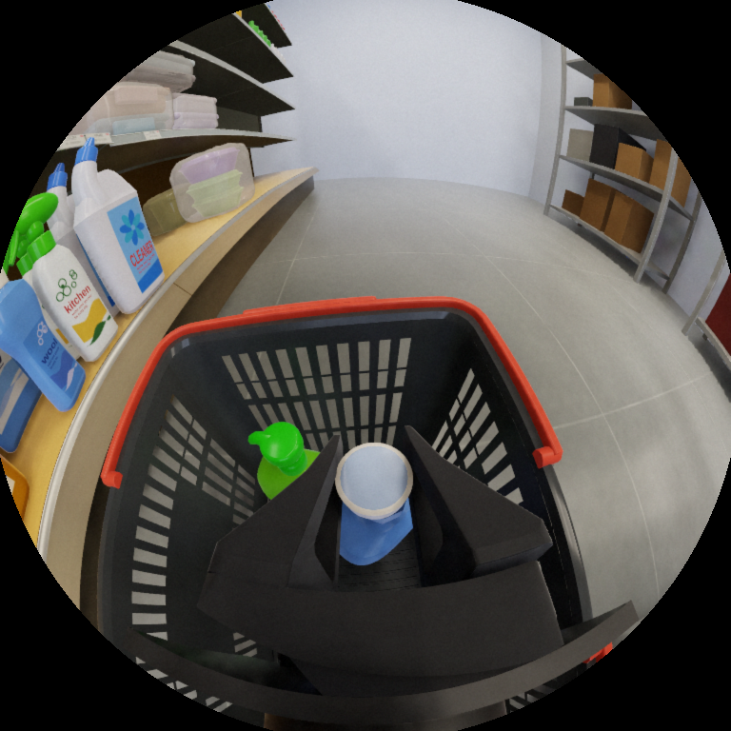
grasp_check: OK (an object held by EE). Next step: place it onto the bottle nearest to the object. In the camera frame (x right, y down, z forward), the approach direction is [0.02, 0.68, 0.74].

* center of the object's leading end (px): [374, 487]
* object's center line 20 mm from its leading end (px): [374, 477]
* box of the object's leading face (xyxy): [342, 457, 407, 519]
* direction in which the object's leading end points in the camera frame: [0.04, 0.62, 0.79]
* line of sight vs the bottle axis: 15°
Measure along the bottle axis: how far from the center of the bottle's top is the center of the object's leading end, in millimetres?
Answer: Can't tell exactly from nearly end-on: roughly 0 to 7 mm. A side view would settle it.
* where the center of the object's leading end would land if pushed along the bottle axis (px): [374, 489]
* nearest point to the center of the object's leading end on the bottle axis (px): [382, 491]
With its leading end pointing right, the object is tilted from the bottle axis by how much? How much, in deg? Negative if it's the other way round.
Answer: 1
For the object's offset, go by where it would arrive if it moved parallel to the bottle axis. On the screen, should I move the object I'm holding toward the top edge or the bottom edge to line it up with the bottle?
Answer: bottom
